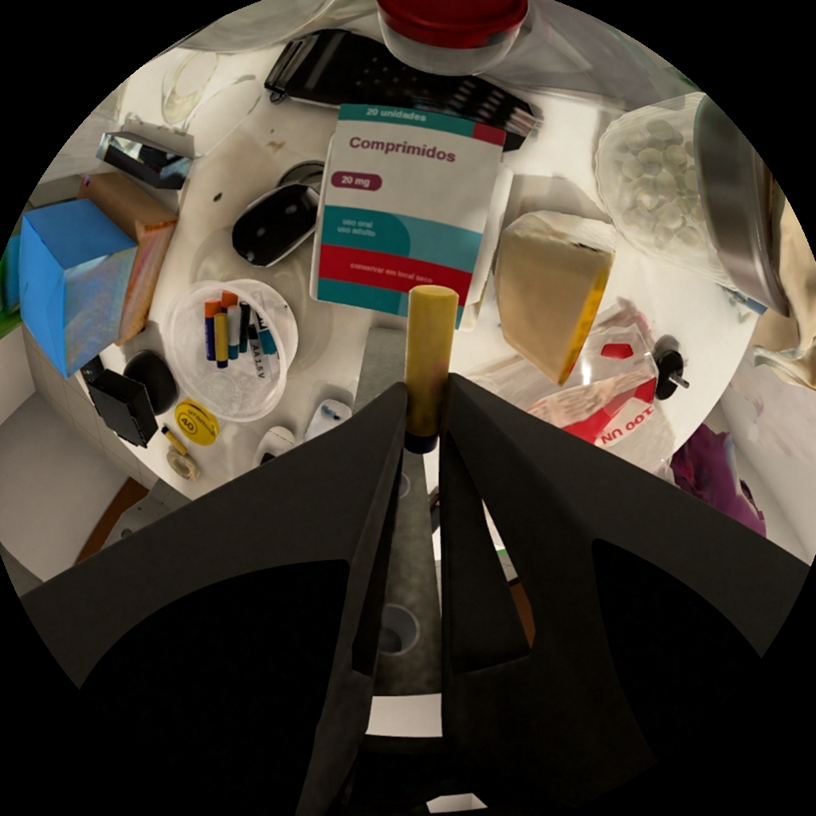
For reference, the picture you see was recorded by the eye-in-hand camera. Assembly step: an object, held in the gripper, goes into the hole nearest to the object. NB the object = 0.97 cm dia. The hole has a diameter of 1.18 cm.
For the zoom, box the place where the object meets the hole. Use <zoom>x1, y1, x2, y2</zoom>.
<zoom>300, 350, 520, 570</zoom>
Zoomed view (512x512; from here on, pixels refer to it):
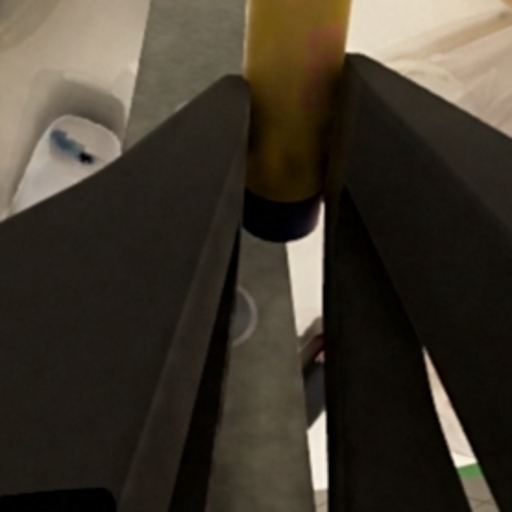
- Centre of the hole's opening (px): [208, 310]
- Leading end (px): [276, 224]
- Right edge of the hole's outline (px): [251, 319]
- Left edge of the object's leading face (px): [239, 219]
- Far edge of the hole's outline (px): [215, 279]
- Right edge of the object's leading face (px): [314, 229]
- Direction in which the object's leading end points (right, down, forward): [-0.05, 0.80, 0.60]
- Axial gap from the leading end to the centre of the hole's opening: 18.2 mm
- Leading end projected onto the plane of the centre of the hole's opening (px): [253, 322]
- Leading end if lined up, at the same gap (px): [225, 211]

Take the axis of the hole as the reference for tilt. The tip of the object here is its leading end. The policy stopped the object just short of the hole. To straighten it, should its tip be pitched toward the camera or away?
Its tip should be pitched toward the camera.

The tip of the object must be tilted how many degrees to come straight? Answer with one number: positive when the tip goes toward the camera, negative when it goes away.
+2°

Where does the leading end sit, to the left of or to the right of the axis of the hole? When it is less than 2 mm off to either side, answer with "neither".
Right

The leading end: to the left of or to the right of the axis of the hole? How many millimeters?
Right, 6.2 mm

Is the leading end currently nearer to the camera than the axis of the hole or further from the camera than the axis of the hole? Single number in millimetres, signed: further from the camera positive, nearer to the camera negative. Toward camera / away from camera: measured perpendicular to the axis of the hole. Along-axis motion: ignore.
-0.4
